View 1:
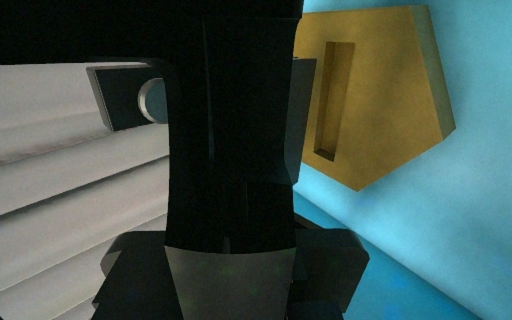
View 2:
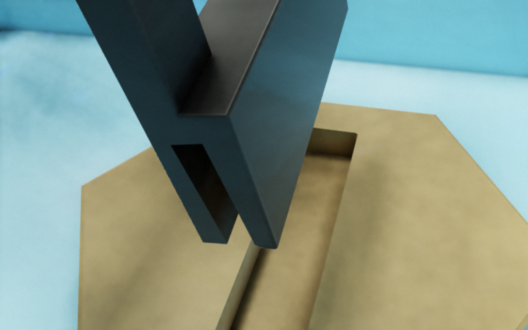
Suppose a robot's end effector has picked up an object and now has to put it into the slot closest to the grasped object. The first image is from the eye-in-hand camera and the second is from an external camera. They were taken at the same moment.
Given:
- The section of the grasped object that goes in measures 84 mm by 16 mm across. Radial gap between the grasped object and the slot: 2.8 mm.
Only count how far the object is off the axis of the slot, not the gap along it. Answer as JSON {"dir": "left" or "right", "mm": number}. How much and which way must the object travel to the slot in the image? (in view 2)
{"dir": "right", "mm": 1.1}

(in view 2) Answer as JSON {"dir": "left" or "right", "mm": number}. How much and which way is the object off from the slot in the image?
{"dir": "left", "mm": 1.1}

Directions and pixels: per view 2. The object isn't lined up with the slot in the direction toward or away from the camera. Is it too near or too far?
Too far

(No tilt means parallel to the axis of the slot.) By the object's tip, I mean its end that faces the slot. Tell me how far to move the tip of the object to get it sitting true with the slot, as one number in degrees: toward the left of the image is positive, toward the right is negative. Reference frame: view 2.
10°

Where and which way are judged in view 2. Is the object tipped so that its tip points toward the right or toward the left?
Its tip points toward the right.

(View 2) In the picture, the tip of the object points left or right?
right

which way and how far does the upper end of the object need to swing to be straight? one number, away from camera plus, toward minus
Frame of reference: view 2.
+4°

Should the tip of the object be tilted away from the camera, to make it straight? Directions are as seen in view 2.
No
